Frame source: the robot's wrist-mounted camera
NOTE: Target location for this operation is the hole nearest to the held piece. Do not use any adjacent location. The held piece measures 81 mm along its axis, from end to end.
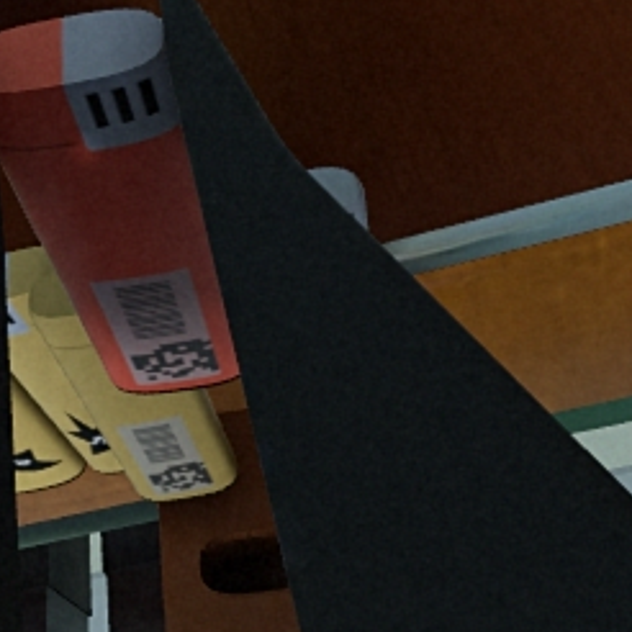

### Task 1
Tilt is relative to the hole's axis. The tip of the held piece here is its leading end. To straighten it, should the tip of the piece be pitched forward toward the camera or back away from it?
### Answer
The tip should be pitched forward toward the camera.

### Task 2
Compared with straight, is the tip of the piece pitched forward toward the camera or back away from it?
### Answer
The tip is pitched back away from the camera.

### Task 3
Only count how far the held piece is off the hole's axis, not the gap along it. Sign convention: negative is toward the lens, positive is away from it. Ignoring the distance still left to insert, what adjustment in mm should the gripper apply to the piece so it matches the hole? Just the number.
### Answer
-3.6

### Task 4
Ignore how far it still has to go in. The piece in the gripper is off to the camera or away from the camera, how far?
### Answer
Away from the camera, 3.6 mm.

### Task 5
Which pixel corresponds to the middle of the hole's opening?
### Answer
(256, 560)

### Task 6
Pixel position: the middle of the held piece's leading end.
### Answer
(180, 359)

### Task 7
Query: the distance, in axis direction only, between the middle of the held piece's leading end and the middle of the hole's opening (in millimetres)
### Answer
82.9 mm

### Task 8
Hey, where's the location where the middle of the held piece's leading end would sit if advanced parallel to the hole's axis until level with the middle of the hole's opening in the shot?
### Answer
(250, 543)
